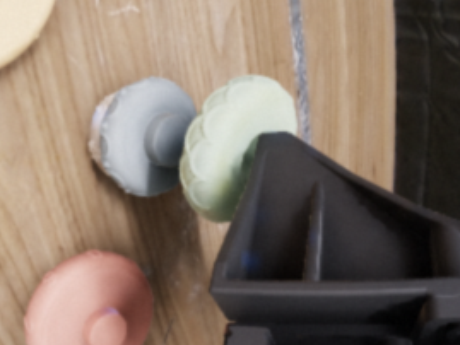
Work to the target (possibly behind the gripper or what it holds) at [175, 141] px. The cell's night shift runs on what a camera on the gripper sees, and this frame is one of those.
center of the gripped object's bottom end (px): (229, 144)
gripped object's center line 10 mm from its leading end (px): (246, 152)
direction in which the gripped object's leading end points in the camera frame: [-0.76, -0.37, 0.54]
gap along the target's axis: 0.0296 m
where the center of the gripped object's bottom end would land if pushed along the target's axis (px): (184, 137)
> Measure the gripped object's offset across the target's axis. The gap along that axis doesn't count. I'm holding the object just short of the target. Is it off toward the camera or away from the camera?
It's off away from the camera.
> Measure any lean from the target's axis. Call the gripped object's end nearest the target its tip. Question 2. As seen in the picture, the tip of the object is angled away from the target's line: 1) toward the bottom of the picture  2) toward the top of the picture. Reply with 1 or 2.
2
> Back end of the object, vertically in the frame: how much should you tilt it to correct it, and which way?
11°, up
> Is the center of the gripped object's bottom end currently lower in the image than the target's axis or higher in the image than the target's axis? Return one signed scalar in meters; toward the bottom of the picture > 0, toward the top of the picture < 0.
-0.0027
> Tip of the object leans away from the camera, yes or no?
No
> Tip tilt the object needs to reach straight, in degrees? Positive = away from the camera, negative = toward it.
+4°
